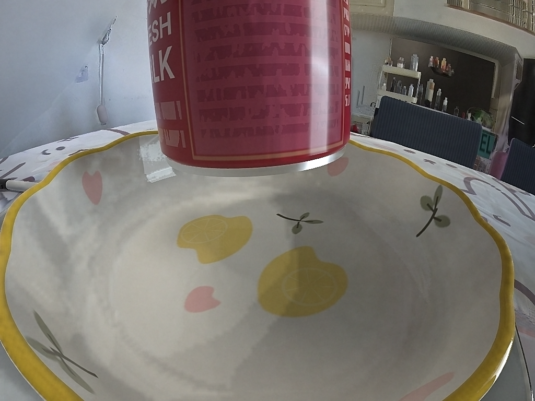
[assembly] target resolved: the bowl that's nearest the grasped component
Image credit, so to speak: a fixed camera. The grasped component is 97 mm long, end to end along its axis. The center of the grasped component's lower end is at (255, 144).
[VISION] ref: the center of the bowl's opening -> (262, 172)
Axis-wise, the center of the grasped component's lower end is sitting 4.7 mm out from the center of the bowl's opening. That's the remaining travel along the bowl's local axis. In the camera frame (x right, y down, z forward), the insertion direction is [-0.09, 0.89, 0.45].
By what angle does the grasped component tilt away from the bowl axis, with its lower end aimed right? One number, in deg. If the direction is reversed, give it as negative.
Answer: 7
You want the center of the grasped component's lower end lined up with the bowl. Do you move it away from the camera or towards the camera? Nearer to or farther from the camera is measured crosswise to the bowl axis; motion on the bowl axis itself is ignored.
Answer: towards
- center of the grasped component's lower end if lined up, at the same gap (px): (263, 157)
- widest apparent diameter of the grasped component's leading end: 178 px
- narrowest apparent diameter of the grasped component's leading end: 47 px
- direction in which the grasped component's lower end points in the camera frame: [0.04, 0.89, 0.45]
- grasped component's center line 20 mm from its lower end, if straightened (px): (260, 87)
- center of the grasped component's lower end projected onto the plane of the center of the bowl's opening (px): (254, 157)
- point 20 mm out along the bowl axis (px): (267, 106)
